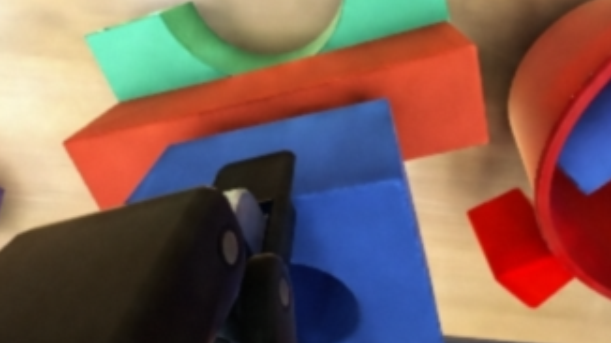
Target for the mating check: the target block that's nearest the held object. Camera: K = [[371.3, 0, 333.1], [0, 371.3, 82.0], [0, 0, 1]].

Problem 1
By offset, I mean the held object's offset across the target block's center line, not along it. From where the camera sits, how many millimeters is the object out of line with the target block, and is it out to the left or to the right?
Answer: 18 mm, to the right
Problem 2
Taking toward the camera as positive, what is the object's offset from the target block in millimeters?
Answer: -19 mm
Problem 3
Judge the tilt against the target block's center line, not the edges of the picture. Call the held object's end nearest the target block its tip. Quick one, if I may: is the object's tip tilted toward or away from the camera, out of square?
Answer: Toward
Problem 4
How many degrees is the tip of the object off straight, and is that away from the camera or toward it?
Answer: 5°, toward the camera
